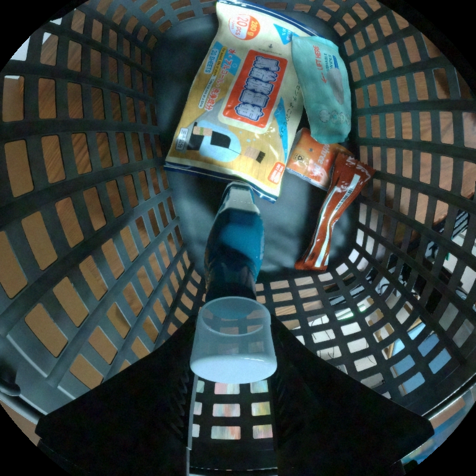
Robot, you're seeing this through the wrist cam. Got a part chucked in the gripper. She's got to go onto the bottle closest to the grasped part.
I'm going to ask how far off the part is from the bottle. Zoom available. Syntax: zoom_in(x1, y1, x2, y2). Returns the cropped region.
zoom_in(180, 270, 310, 400)
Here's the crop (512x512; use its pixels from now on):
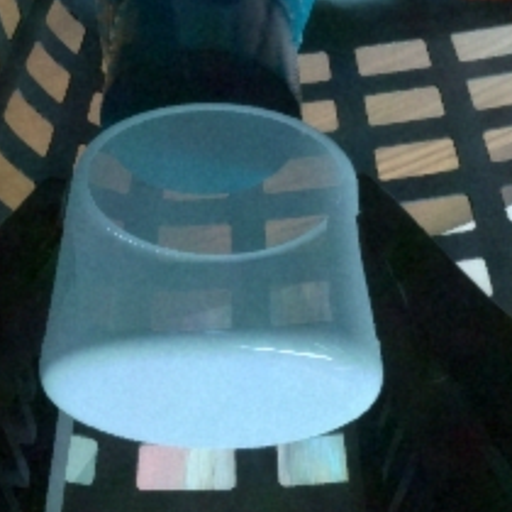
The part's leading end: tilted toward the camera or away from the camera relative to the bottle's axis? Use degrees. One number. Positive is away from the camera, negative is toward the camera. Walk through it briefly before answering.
If it were straight, the part would be seen about 48° from end-on
It's seen about 55° from end-on
Its tail end leans 55 - 48 = 7° away from the camera, so its leading end points toward the camera
Answer: -7
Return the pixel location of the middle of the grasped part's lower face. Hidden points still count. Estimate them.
[214, 191]
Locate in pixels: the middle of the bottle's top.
[200, 134]
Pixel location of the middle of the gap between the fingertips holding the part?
[212, 233]
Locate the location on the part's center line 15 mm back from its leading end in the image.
[212, 304]
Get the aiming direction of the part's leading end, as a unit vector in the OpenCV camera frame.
[0.01, -0.53, 0.85]
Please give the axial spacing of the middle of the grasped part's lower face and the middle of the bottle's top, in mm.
9.5
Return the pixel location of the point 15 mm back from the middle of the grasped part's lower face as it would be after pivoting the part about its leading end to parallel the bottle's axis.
[212, 296]
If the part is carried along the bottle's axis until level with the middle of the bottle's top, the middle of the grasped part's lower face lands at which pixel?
[215, 136]
